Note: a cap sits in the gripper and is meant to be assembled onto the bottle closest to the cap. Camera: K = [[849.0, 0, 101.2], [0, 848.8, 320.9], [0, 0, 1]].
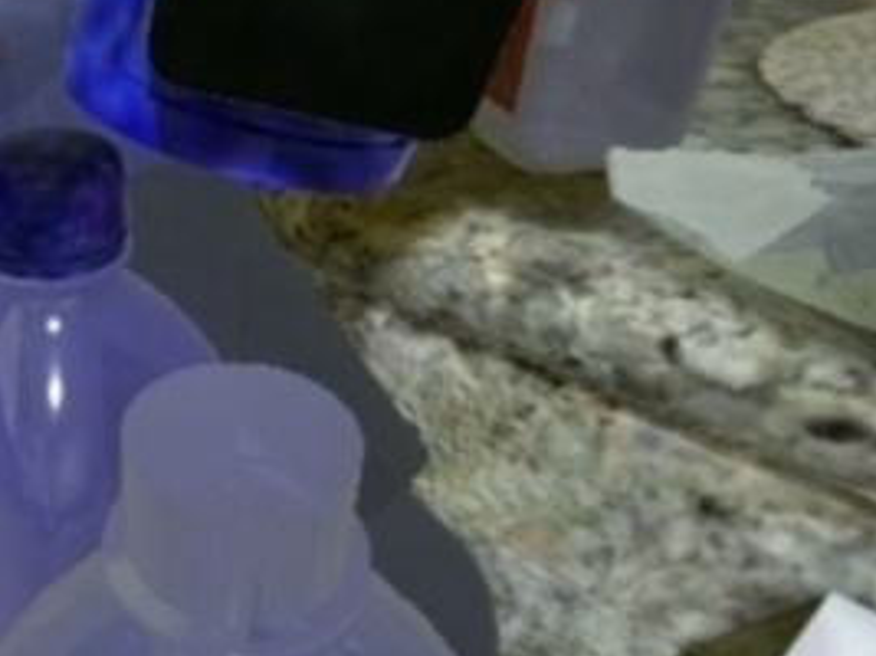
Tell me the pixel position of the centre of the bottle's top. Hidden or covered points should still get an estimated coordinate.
(239, 430)

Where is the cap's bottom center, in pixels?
(232, 115)

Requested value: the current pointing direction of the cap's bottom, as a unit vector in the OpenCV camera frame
[-0.22, 0.83, 0.52]

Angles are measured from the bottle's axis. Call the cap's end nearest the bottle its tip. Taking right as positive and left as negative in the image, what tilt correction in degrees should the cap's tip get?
15°

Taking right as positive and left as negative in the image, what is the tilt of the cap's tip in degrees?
-15°

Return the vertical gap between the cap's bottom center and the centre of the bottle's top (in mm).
34.5 mm

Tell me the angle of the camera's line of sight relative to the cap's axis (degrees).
74°

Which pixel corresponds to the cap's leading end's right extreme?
(401, 161)

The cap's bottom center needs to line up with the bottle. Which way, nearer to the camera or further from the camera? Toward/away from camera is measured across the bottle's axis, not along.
nearer

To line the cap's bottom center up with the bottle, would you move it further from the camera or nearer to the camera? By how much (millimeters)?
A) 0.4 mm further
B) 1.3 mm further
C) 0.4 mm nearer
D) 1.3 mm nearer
D

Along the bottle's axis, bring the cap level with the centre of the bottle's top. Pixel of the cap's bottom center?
(220, 421)

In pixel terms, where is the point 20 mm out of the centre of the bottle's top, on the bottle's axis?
(248, 267)

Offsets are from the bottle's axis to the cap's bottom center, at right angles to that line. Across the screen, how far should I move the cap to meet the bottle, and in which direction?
2.1 mm to the right

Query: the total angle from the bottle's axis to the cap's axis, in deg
15°
